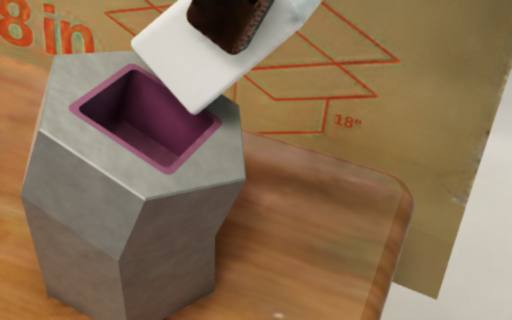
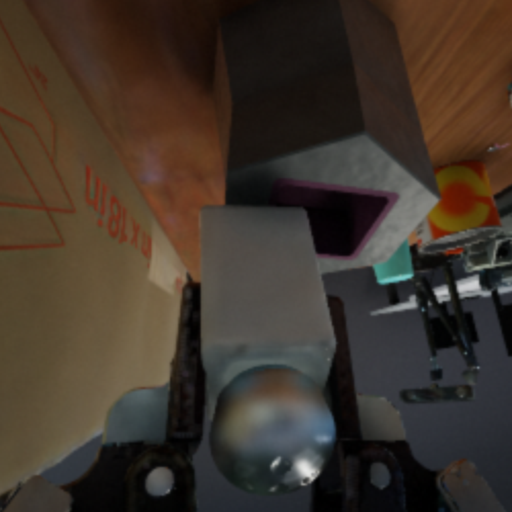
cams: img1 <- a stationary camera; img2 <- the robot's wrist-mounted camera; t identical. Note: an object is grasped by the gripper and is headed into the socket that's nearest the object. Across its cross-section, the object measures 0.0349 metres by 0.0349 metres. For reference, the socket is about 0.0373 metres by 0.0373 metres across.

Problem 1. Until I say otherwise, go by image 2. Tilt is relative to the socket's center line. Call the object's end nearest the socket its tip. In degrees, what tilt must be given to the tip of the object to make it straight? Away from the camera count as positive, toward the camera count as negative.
-22.7°

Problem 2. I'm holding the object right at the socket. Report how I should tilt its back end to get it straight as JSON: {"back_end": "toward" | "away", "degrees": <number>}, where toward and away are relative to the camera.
{"back_end": "away", "degrees": 22.7}

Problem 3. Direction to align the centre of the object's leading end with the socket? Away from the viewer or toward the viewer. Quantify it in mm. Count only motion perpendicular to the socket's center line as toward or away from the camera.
Away, 1 mm

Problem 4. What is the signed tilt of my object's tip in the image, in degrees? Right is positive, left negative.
-7.2°

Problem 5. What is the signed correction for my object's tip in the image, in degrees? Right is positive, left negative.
7.2°

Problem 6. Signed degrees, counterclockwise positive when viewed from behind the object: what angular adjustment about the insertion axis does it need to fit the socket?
-4.0

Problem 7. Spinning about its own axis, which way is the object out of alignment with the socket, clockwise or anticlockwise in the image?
It's out anticlockwise.
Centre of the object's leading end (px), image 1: [182, 59]
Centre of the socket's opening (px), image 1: [149, 115]
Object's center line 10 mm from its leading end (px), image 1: [198, 46]
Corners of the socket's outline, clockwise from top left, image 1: [75, 109], [134, 67], [216, 120], [166, 169]
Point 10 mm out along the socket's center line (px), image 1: [157, 94]
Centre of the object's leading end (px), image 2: [252, 249]
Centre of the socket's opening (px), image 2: [321, 225]
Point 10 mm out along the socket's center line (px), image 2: [323, 248]
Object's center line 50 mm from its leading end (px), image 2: [264, 361]
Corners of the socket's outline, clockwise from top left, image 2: [281, 183], [391, 197], [351, 257], [264, 248]
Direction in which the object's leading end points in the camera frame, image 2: [-0.12, -0.63, 0.77]
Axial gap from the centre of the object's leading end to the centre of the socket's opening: 11 mm
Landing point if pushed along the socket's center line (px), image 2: [253, 225]
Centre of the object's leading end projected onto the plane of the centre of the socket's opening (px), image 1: [173, 81]
